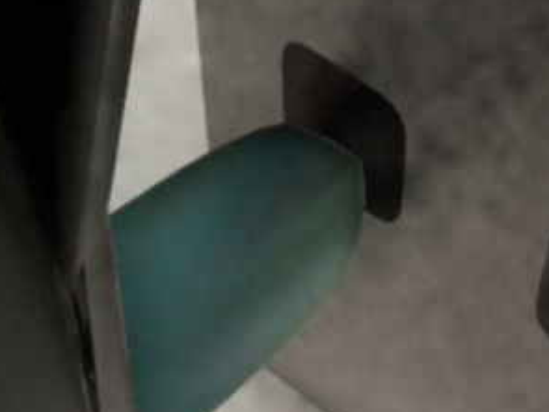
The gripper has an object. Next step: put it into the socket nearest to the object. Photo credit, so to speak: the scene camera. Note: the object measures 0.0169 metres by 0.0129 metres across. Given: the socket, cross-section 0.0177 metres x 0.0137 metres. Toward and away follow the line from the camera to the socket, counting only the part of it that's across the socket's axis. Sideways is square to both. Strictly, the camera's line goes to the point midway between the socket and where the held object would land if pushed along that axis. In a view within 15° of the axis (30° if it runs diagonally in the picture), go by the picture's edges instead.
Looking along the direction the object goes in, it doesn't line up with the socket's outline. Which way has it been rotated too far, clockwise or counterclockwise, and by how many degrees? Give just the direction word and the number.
counterclockwise 7
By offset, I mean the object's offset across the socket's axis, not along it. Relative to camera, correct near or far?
Near
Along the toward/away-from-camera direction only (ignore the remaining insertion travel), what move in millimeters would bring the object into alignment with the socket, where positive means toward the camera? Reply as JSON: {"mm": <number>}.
{"mm": 5.4}
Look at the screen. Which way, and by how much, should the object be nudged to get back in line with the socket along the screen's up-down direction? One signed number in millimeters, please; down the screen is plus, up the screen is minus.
-2.4 mm
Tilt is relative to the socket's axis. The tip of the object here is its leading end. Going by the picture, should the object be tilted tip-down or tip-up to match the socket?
tip-up
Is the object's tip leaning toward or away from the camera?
It's leaning away from the camera.
